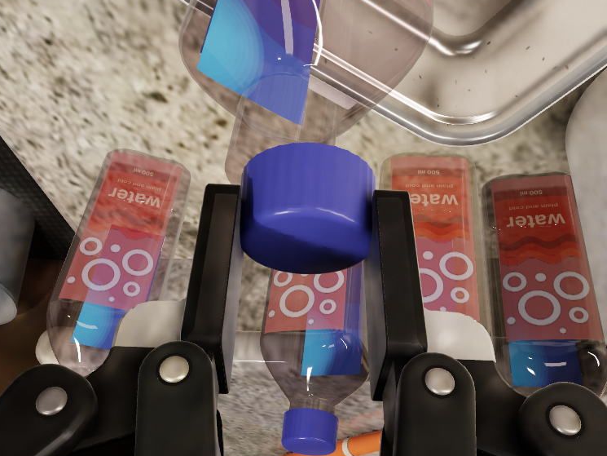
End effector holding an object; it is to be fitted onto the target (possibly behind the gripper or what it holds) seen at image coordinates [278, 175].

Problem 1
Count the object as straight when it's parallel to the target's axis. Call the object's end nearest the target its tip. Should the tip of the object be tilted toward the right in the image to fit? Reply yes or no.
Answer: yes
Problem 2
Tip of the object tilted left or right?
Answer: Left
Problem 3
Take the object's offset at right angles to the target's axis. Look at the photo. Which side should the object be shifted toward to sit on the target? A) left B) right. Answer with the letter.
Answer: A
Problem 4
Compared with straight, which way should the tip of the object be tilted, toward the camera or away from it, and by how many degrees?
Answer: Away from the camera, 6°
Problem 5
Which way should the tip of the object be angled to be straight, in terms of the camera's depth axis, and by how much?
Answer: Away from the camera, 6°
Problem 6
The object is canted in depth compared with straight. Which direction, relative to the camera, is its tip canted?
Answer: Toward the camera
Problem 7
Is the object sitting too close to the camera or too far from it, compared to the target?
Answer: Too close
